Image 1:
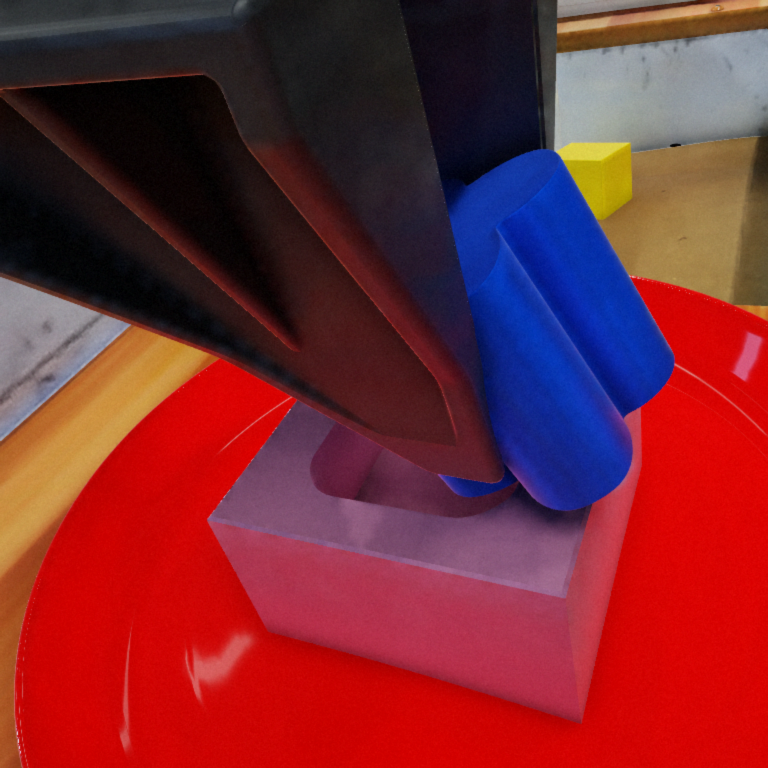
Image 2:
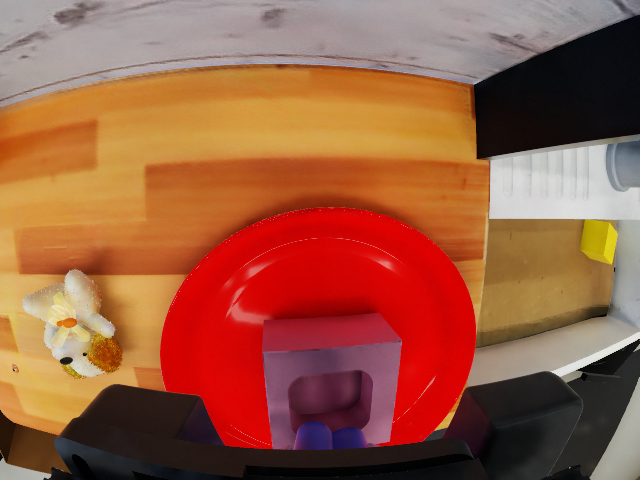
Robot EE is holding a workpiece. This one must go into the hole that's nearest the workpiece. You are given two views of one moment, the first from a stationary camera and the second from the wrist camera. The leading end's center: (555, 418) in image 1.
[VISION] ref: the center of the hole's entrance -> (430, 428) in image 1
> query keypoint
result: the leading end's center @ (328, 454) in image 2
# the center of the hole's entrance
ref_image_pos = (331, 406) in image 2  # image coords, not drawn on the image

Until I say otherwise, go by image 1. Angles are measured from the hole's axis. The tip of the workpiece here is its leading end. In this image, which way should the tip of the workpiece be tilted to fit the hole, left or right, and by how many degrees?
Left, 23 degrees
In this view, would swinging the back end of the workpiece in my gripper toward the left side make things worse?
Yes
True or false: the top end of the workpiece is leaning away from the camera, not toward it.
True
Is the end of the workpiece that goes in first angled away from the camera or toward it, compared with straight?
toward
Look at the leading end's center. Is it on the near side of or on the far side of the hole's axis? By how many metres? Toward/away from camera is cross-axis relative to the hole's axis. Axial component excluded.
Near side, 0.0134 m
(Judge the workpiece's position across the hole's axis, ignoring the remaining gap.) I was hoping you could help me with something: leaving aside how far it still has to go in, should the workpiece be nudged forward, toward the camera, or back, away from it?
back
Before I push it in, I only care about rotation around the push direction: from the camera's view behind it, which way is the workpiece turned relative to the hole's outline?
Clockwise
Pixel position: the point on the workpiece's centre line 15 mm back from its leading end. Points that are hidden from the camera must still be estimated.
(510, 358)
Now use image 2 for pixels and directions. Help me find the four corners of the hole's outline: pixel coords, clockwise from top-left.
(286, 375), (374, 367), (369, 430), (291, 439)
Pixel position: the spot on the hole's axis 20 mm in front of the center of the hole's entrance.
(338, 432)
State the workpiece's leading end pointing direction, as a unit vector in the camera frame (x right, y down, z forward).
[0.01, 0.20, 0.98]
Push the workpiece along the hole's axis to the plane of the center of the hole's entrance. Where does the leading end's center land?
(325, 442)
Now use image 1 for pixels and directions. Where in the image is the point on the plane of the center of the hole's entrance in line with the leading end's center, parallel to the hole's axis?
(559, 456)
